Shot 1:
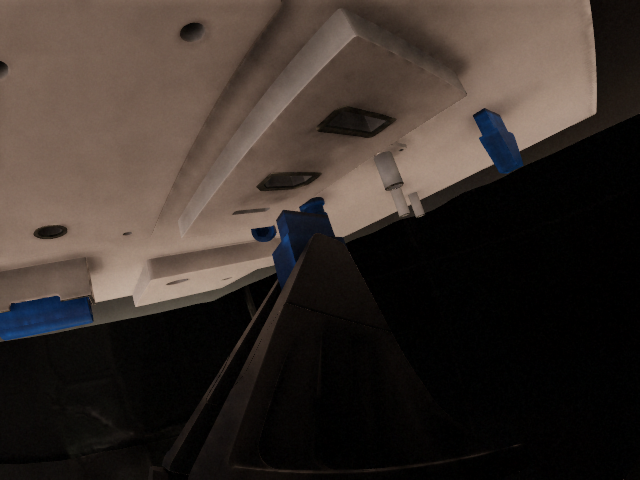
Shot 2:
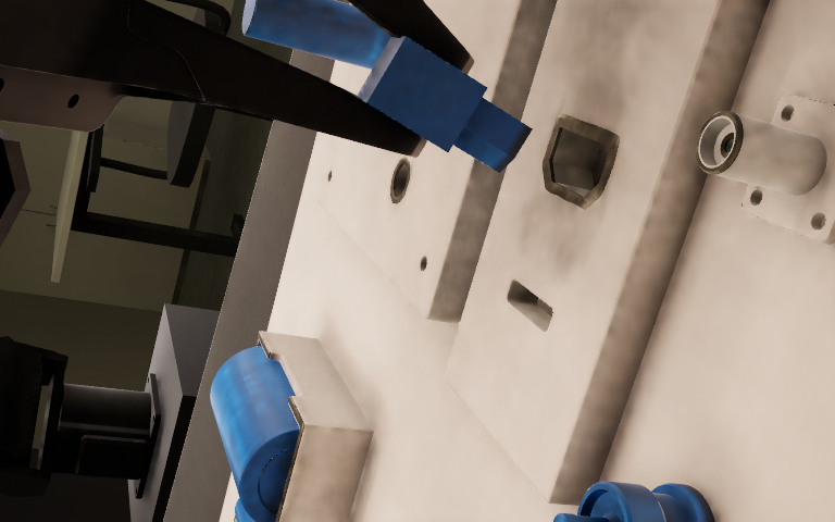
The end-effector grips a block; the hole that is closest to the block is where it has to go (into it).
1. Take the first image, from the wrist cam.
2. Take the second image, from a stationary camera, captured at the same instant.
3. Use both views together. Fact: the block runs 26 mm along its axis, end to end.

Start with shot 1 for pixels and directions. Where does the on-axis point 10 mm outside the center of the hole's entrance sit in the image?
(295, 208)
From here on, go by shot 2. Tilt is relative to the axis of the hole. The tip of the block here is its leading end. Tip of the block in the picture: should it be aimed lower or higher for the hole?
higher
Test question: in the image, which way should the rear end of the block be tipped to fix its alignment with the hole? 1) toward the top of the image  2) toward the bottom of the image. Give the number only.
2
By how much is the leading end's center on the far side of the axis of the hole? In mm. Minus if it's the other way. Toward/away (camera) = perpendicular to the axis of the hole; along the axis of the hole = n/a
-0.4
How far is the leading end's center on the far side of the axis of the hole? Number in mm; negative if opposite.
-0.4
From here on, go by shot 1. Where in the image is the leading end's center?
(300, 220)
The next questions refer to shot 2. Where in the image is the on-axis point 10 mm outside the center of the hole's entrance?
(527, 151)
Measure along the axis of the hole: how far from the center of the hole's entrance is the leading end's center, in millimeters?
14.5 mm
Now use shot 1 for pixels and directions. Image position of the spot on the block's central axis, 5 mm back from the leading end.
(303, 232)
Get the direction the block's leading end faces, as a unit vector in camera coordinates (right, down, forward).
[-0.28, -0.83, 0.49]
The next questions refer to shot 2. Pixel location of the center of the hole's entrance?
(575, 162)
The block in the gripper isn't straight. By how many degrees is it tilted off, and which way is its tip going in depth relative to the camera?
12°, tip toward the camera
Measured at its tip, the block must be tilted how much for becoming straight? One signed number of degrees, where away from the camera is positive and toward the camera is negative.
+12°
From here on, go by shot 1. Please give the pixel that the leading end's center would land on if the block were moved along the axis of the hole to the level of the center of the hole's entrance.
(288, 182)
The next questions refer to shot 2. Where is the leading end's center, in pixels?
(505, 146)
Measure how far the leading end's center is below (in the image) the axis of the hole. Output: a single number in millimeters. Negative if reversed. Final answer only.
+0.2
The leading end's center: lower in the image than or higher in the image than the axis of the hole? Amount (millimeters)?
lower, 0.2 mm
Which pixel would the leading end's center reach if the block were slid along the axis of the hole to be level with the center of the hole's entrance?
(576, 164)
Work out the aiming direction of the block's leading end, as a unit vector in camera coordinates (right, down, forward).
[0.84, 0.48, 0.23]
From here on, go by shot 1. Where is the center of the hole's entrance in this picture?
(287, 182)
